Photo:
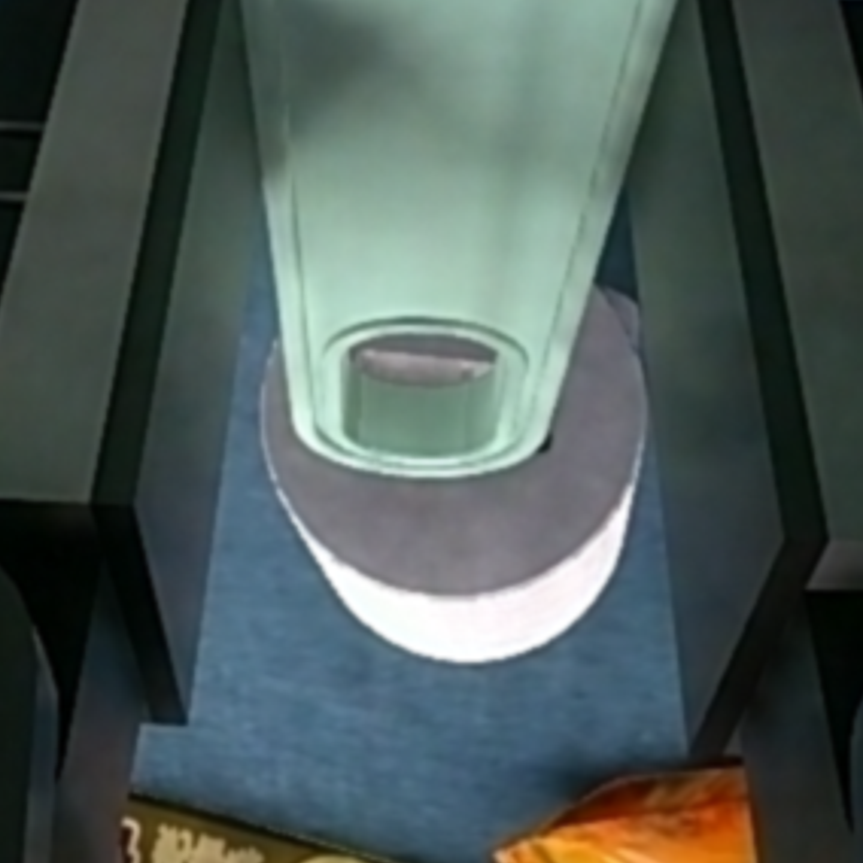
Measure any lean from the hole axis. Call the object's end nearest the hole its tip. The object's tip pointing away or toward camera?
toward
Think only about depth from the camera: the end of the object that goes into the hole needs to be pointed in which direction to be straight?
Away from the camera
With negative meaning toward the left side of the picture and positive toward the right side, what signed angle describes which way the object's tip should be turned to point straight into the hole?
+7.1°
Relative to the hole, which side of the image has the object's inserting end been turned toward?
Left
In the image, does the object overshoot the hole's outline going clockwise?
No.
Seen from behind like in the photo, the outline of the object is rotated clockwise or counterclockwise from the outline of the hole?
counterclockwise
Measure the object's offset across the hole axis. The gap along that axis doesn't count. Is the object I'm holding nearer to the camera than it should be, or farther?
It's nearer than it should be.
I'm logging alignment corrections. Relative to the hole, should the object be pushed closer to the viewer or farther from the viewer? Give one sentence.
It should be pushed farther from the viewer.
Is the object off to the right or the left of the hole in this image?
The left
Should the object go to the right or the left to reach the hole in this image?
The right
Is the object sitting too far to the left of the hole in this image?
Yes
